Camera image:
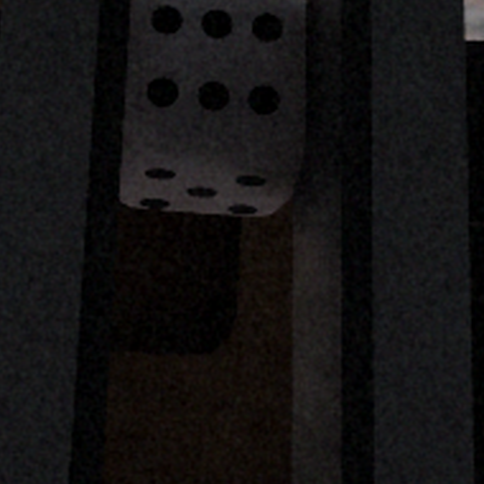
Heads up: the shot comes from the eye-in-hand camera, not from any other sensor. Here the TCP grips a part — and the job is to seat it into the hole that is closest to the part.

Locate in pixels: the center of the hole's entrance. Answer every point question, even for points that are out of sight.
(147,264)
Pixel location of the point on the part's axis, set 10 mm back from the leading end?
(212,73)
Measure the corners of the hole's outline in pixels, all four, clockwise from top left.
(63,175), (244,180), (233,355), (48,349)
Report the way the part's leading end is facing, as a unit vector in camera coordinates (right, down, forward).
[-0.13, 0.33, 0.93]
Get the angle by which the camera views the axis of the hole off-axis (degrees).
19
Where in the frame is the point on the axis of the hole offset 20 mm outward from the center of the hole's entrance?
(116,176)
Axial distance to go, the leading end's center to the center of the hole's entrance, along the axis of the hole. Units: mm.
36.9 mm
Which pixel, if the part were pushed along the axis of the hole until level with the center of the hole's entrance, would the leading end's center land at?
(242,303)
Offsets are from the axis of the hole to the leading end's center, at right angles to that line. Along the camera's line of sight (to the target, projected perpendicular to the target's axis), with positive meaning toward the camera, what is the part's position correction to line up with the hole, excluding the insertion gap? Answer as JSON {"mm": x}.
{"mm": -5.3}
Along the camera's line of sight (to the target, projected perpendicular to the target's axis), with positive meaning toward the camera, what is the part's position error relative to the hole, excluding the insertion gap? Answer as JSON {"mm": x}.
{"mm": 5.3}
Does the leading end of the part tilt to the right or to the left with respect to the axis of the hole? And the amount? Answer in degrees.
9° left
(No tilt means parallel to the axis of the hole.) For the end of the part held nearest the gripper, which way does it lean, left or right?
right
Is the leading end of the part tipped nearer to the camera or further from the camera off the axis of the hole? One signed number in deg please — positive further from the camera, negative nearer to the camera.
3
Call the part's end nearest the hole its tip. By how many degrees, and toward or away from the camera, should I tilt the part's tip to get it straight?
3 degrees, toward the camera.
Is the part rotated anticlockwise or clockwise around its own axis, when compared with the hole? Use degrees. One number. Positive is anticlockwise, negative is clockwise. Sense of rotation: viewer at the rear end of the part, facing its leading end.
1
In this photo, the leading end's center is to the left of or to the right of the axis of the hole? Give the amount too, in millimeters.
6.1 mm right
